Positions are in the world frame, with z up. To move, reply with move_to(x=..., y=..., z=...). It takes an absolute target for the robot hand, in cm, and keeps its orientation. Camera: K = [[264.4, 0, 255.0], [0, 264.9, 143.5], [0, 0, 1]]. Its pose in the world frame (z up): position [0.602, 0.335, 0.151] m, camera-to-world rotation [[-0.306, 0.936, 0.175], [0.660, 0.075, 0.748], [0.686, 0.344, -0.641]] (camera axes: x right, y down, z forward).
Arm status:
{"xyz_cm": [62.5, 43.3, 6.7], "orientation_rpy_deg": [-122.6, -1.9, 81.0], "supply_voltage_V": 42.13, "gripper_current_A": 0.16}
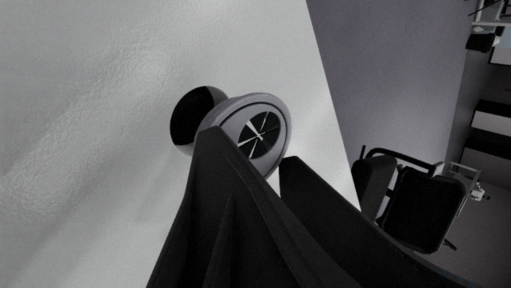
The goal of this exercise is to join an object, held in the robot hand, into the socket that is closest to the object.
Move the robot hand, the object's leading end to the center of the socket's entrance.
move_to(x=63.0, y=45.0, z=1.7)
